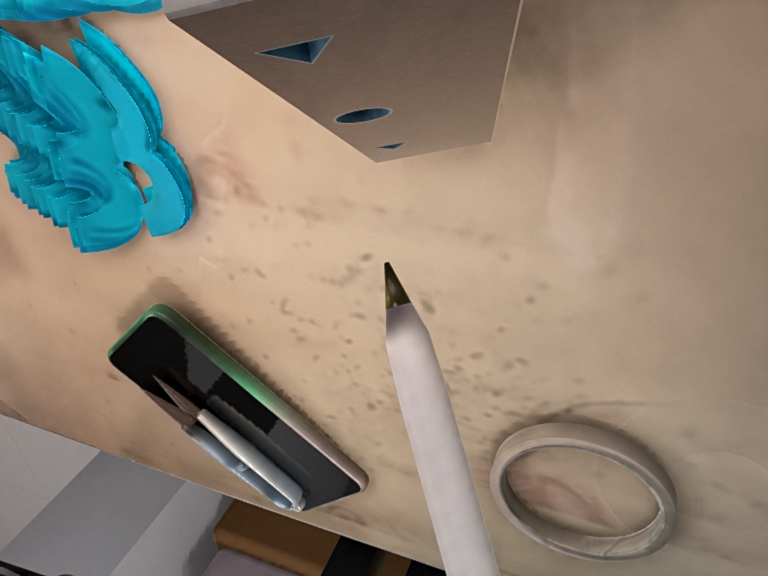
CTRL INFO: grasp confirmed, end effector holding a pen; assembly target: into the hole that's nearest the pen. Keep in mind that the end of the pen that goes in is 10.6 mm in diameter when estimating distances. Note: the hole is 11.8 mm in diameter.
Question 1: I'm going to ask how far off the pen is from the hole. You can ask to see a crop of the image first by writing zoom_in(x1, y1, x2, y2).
zoom_in(180, 20, 600, 440)
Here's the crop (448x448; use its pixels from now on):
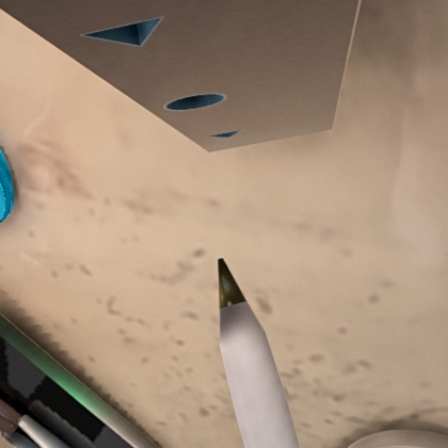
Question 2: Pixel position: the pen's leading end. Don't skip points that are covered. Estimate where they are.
[220, 258]
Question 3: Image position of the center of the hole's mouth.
[195, 102]
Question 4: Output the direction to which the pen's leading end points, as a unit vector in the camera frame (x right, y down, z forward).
[-0.27, -0.96, 0.08]
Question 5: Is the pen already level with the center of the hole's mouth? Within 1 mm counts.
no
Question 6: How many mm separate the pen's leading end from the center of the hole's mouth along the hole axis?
31.2 mm
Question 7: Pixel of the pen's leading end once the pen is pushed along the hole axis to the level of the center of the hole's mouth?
[195, 104]
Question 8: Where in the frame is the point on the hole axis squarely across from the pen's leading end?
[220, 258]
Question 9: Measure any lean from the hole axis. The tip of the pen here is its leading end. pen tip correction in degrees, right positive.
6
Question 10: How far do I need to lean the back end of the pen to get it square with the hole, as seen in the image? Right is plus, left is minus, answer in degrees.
-6°
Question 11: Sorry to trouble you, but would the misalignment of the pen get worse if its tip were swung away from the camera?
Yes
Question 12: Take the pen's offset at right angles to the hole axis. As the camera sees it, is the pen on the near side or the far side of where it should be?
the far side
